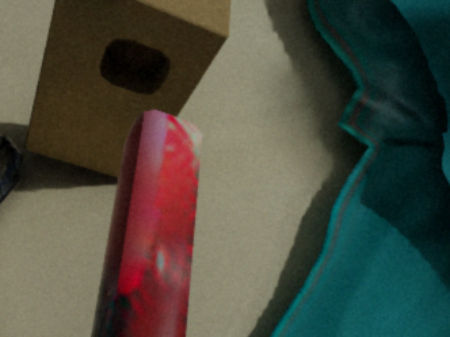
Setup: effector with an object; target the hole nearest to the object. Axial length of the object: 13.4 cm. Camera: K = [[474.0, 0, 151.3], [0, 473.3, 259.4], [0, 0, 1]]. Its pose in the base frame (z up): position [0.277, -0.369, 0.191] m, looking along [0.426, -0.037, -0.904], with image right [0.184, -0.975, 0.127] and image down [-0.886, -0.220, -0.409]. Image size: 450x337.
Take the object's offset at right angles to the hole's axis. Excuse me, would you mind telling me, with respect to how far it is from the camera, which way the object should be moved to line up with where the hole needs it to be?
Farther from the camera

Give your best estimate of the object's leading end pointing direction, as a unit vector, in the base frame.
[1.00, 0.07, -0.02]

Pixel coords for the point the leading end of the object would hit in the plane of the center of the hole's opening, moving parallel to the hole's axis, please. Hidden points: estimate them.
[173, 59]

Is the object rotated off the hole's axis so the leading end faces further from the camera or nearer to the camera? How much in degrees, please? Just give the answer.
further, 0.9°

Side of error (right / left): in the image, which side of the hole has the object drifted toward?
Right

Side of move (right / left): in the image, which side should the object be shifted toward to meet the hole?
Left

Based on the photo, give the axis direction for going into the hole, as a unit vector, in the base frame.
[1.00, 0.08, 0.00]

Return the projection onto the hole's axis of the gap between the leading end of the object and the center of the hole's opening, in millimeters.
30 mm

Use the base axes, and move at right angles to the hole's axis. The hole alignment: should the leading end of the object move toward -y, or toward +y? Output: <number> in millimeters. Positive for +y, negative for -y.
12

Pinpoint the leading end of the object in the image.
[165, 129]

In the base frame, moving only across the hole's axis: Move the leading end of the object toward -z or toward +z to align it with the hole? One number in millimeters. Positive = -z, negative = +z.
7

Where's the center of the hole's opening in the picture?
[134, 68]

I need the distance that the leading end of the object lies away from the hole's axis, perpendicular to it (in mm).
14 mm
